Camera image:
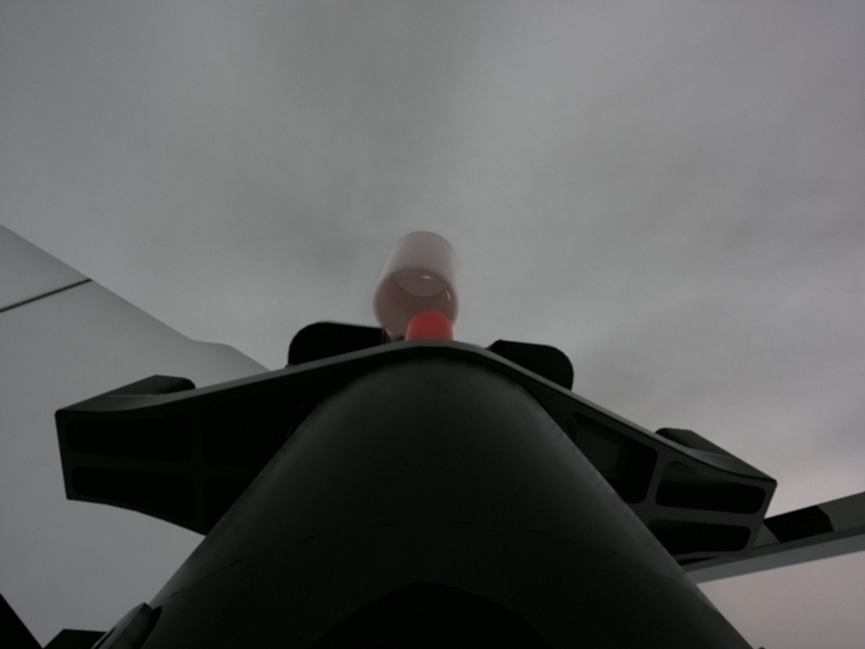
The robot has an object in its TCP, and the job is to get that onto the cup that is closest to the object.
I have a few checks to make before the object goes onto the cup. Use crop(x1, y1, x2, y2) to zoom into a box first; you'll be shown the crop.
crop(330, 210, 550, 430)
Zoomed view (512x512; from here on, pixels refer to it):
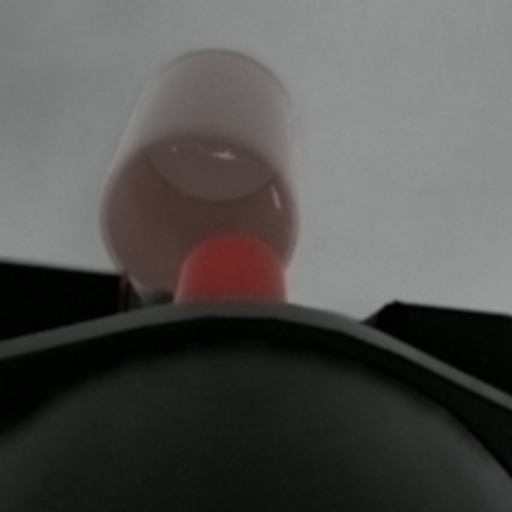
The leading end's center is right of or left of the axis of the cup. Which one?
Right
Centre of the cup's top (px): (197, 236)
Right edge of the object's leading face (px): (285, 286)
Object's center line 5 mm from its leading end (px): (232, 290)
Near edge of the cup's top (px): (206, 145)
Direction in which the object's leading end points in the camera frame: [0.03, -0.50, 0.87]
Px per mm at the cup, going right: 3.5
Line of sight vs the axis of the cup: 28.7 degrees
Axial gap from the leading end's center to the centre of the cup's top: 17.6 mm
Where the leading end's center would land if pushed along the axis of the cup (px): (235, 247)
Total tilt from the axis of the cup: 1.1 degrees
